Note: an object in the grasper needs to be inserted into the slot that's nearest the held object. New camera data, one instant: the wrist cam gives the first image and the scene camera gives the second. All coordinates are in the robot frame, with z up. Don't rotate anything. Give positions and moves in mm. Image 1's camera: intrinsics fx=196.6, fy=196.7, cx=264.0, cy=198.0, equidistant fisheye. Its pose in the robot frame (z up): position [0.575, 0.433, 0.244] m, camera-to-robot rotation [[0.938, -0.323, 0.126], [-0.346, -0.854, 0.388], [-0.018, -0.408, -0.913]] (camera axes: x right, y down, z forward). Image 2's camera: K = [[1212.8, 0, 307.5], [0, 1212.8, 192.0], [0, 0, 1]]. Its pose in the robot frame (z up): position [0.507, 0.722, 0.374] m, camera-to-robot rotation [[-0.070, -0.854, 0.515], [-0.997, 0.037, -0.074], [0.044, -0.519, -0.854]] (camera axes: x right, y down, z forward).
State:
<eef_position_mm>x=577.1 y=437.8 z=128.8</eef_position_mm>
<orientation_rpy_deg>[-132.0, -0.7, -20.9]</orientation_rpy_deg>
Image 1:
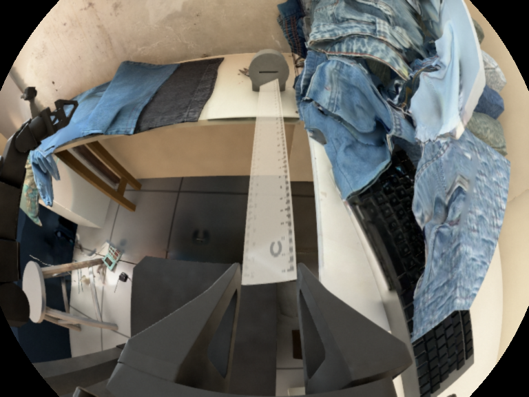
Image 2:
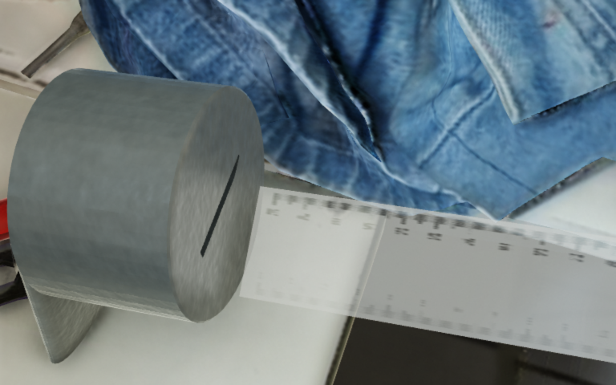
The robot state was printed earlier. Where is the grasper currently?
x=577.1 y=437.8 z=128.8
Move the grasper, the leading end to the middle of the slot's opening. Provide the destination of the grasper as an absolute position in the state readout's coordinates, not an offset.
x=580.1 y=446.3 z=145.8
